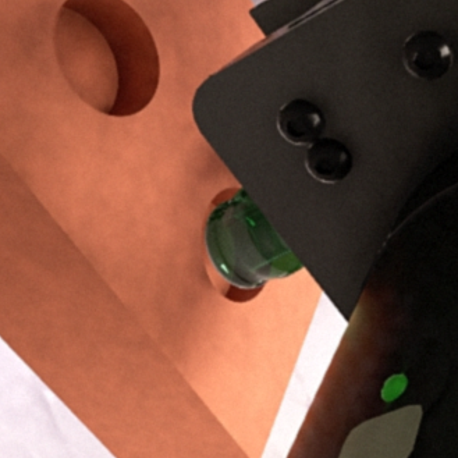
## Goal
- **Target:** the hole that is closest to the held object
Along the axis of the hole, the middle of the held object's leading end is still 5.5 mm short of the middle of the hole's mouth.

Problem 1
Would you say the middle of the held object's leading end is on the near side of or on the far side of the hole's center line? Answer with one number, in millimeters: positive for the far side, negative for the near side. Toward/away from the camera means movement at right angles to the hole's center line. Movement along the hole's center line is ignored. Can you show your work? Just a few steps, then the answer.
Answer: Leading end at (235,247), hole at (239,243)
Gap along the axis ≈ 5.5 mm
Pushed straight in, it lands at (219,251)
Its miss has a component of 21.5 px to the near side
Scale that way ≈ 2.15 px/mm
Offset = 21.5 / 2.15 = 10.0 mm
Final answer: -10.0

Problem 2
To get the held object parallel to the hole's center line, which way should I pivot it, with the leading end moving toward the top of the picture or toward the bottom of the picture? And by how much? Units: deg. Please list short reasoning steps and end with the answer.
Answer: Leading end at (235,247)
10 mm back along its center line: (263,232)
If it were straight, that would be at (265,239)
The difference has a component of 8.1 px toward the top of the picture
At about 3.53 px/mm, that's 8.1 / 3.53 = 2.3 mm
Its rear end leans asin(2.3 / 10) = 13° that way, so its leading end points toward the bottom of the picture
Final answer: up, 13°
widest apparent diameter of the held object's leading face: 89 px
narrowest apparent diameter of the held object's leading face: 58 px
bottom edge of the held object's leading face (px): (251,289)
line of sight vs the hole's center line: 55°
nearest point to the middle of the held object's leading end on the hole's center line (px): (255,239)
